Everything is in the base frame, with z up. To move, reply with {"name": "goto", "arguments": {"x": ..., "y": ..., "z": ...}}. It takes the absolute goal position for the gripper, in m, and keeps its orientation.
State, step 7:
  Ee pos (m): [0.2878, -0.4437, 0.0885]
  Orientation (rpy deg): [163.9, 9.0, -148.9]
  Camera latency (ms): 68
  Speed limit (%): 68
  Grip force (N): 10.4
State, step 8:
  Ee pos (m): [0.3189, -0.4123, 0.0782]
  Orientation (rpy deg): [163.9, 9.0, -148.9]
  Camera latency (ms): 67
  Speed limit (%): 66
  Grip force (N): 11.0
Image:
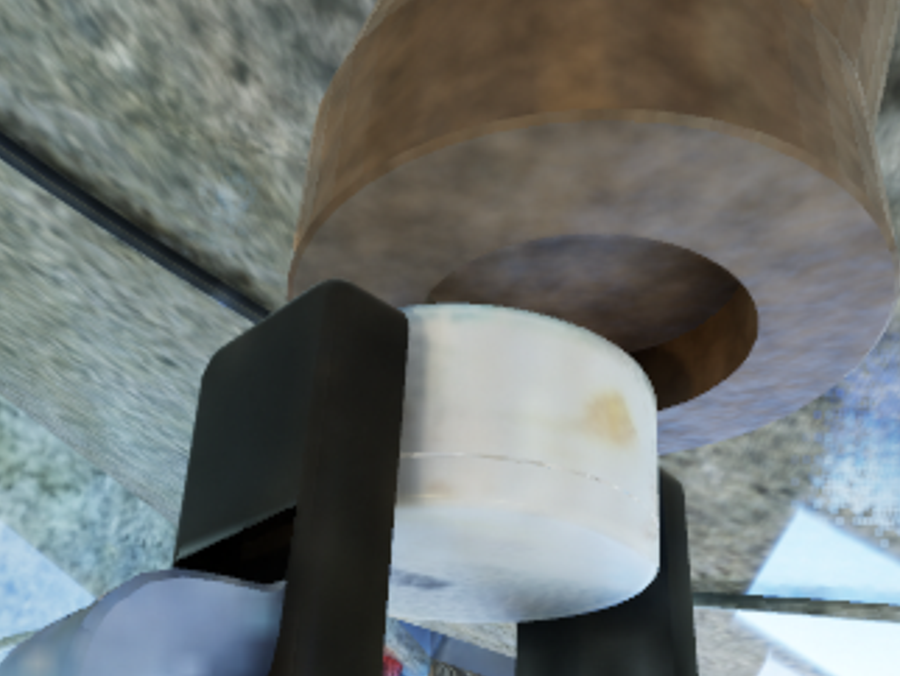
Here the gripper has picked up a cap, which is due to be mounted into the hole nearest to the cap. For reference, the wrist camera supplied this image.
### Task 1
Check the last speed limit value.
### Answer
66%

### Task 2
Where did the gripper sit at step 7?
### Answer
[0.2878, -0.4437, 0.0885]
